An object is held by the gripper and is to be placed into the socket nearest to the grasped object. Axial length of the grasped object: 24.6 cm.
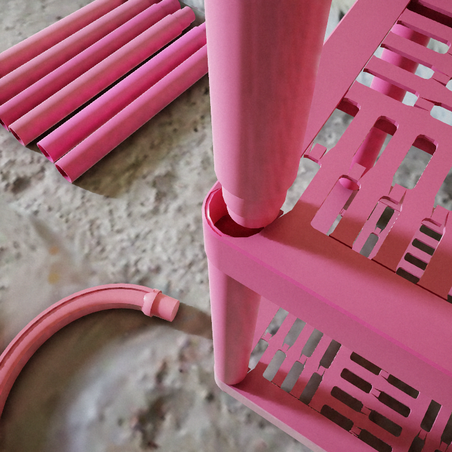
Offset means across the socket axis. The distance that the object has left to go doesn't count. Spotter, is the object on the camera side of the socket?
No

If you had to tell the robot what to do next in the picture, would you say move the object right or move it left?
I'd say move it left.

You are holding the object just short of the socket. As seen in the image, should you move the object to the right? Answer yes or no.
No

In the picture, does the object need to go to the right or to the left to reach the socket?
It needs to go to the left.
